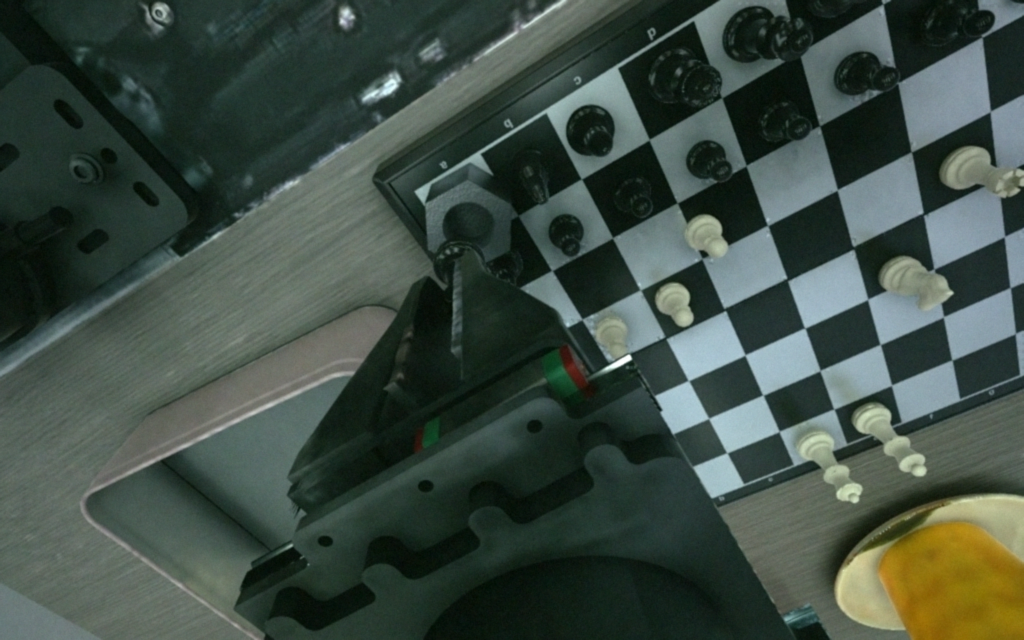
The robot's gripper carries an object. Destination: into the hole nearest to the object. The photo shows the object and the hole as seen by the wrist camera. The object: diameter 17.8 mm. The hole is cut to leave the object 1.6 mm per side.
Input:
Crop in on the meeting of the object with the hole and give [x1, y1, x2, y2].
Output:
[400, 140, 540, 280]
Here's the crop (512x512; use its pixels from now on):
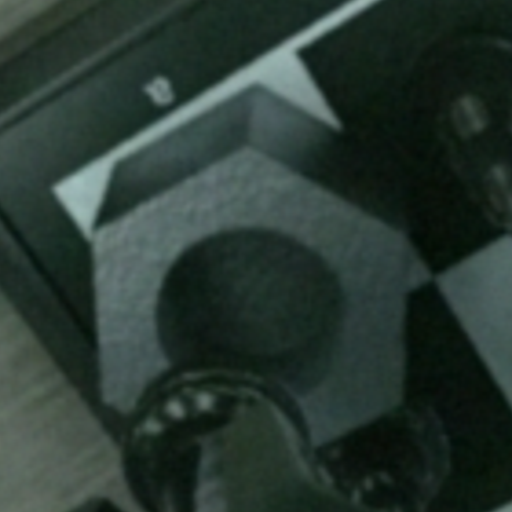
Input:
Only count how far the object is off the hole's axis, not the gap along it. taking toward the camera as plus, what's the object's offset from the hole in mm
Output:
+2 mm
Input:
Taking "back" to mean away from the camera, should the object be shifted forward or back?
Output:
back
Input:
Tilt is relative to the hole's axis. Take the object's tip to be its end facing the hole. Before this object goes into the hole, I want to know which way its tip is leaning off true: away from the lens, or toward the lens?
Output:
Toward the lens
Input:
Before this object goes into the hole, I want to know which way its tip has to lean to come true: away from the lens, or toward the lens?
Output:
Away from the lens
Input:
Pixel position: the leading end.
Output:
(218, 433)
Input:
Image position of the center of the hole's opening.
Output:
(251, 320)
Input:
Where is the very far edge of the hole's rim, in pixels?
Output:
(241, 409)
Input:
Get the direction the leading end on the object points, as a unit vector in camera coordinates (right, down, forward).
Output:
[-0.08, -0.63, 0.77]
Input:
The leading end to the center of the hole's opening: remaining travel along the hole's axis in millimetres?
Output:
34 mm
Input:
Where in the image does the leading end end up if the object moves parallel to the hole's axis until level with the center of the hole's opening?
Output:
(234, 303)
